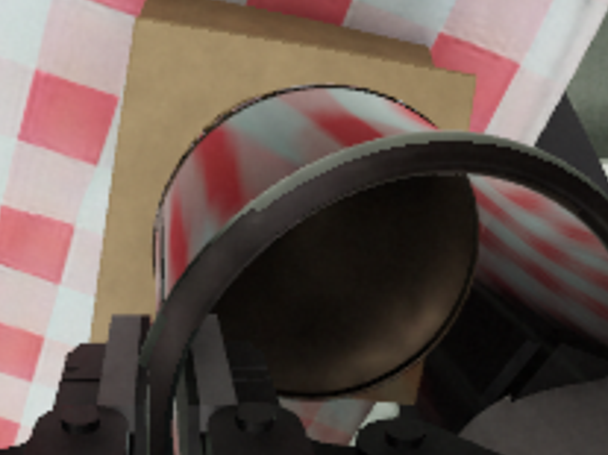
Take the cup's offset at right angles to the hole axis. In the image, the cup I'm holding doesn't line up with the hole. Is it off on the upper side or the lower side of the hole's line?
upper

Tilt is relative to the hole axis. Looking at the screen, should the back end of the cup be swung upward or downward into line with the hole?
upward

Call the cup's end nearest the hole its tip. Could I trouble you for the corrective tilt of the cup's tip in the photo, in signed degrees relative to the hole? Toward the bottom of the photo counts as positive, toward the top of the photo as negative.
+7°

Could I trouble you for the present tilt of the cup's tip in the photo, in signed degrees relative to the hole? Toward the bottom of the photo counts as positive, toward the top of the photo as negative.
-7°

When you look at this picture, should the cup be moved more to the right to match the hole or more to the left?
right

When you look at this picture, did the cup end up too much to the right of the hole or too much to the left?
left
